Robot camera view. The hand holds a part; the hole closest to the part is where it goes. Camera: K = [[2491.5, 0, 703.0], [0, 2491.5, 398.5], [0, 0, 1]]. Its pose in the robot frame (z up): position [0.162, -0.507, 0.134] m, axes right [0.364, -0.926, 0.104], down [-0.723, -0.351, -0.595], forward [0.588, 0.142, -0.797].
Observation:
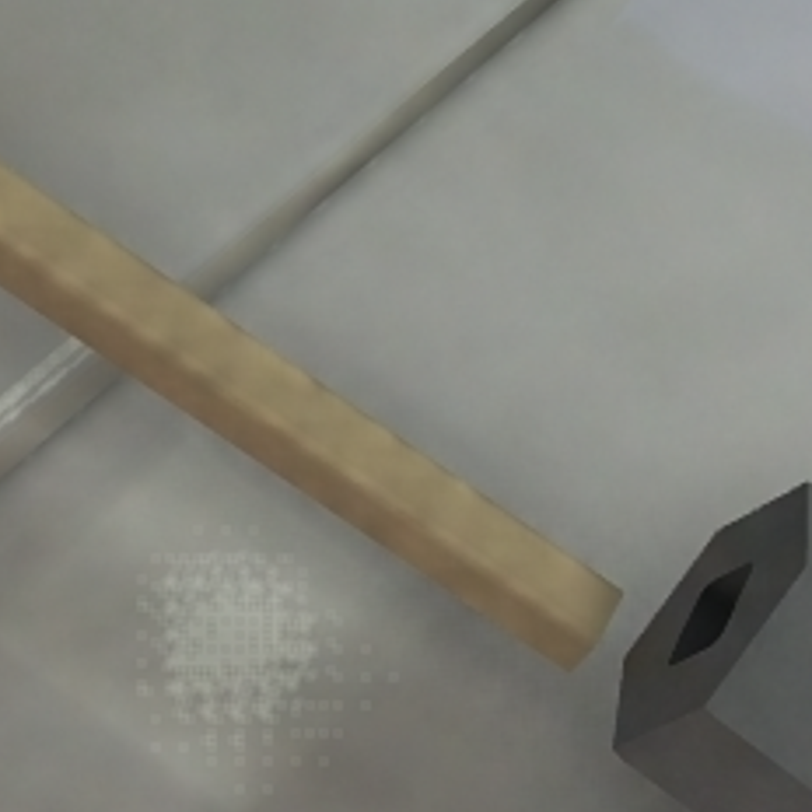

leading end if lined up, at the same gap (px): (684, 593)
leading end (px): (596, 632)

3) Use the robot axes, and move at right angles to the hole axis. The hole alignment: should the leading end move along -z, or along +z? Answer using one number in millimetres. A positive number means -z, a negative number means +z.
-8

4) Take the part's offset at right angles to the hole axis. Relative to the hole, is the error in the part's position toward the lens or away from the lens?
Away from the lens

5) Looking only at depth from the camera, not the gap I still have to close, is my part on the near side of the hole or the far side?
It's on the far side.
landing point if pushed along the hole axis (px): (621, 651)

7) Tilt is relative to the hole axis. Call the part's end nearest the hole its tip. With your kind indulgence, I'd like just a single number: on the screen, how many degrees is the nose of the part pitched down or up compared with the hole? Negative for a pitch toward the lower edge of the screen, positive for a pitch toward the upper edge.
+3°

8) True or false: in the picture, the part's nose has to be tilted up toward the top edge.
False

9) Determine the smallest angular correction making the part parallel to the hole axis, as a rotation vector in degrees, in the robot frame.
[9, -1, 2]
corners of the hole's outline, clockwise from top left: (704, 585), (758, 557), (718, 643), (664, 669)
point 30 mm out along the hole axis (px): (235, 248)

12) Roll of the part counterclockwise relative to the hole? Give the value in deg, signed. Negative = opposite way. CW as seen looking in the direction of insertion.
9

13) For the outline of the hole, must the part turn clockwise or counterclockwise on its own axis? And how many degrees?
clockwise, 9°
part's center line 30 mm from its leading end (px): (124, 308)
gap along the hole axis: 2 mm

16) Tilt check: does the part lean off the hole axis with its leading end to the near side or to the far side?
near side

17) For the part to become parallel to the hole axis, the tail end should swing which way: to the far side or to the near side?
near side
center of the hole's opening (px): (710, 613)
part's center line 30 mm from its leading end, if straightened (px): (139, 288)
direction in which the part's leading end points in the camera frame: [0.81, 0.57, 0.13]
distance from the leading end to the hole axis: 9 mm
